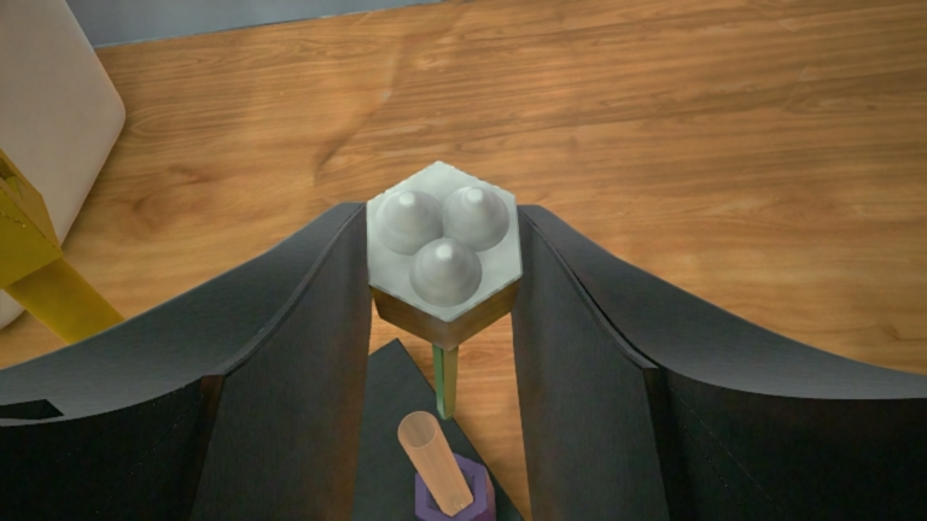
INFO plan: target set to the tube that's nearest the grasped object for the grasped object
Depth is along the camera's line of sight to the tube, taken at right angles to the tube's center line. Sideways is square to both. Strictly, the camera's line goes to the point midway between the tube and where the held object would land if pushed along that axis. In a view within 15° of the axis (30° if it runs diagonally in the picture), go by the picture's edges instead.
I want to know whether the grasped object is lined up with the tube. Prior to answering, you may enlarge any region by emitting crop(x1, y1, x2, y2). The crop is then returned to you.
crop(370, 320, 530, 480)
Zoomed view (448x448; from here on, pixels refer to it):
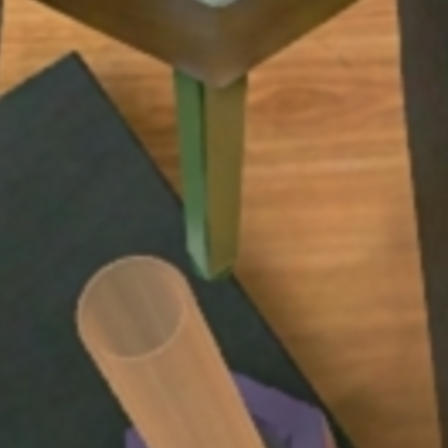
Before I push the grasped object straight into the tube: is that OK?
No. Swing the grasped object's back end 3° to the left and 19° away from the viewer, pivoting on its bottom. Move the grasped object 9.8 mm to the left. Then push it straight in.
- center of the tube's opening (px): [133, 309]
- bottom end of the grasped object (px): [213, 262]
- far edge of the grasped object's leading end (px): [204, 244]
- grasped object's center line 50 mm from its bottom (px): [211, 171]
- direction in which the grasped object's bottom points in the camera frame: [-0.02, 0.35, 0.94]
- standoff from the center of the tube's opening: 1.1 mm
